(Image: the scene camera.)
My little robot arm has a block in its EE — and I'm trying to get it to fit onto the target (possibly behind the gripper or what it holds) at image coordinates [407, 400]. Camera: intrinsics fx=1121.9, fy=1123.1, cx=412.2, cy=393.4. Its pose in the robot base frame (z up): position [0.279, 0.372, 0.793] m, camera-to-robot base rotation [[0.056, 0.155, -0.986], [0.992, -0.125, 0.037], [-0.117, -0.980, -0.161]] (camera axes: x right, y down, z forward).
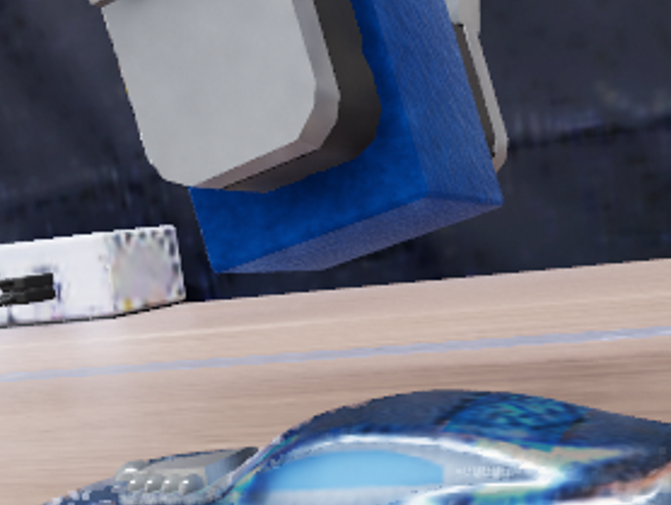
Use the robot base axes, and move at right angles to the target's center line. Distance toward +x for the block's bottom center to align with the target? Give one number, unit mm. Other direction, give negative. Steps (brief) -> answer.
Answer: Move to the right ≈ 2.2 mm, along [0.02, 1.00, 0.00]
Move further from the camera ≈ -16.3 mm, along [-1.00, 0.02, 0.00]
x: 2.2 × 0.02 + -16.3 × -1.0 = 16.3 mm
Answer: 16.3
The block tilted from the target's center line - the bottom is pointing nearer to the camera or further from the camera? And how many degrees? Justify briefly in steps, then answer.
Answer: If it were straight, the block would be seen about 89° from end-on
It's seen about 98° from end-on
Its top leans 98 - 89 = 9° further from the camera, so its bottom points nearer to the camera
Answer: 9 degrees nearer
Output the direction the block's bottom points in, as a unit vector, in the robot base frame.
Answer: [0.16, 0.16, -0.97]
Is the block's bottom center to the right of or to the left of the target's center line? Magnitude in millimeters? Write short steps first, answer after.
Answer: Bottom at (366, 238), target at (407, 400)
Gap along the axis ≈ 15.4 mm
Pushed straight on, it lands at (384, 378)
Its miss has a component of 20.9 px to the left
Scale that way ≈ 9.67 px/mm
Offset = 20.9 / 9.67 = 2.2 mm
Answer: 2.2 mm left
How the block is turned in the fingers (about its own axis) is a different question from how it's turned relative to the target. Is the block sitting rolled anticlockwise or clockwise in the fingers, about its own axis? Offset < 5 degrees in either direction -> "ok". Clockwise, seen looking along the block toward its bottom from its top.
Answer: ok
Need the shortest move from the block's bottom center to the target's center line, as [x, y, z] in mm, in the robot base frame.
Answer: [16.4, 1.8, 0.0]
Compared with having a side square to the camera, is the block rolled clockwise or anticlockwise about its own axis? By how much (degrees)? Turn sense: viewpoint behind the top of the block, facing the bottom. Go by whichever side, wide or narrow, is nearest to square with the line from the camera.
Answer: 23 degrees clockwise
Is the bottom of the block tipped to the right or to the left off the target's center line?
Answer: right
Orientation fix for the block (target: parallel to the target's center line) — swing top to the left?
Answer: no
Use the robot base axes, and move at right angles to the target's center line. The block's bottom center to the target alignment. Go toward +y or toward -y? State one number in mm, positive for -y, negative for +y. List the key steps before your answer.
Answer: Move to the right ≈ 2.2 mm, along [0.02, 1.00, 0.00]
Move further from the camera ≈ -16.3 mm, along [-1.00, 0.02, 0.00]
y: 2.2 × 1.0 + -16.3 × 0.02 = 1.9 mm
Answer: -1.9
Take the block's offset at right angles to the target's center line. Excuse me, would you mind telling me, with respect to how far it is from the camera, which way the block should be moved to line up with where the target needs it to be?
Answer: Nearer the camera
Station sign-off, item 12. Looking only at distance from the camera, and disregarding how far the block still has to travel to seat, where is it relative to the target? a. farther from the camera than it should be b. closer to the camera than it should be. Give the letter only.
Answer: a
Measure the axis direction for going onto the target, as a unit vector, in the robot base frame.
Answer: [0.00, 0.00, -1.00]
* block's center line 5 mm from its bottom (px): (353, 194)
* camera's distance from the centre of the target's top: 10.8 cm
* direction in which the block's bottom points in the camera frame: [0.28, 0.96, 0.01]
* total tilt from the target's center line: 13 degrees
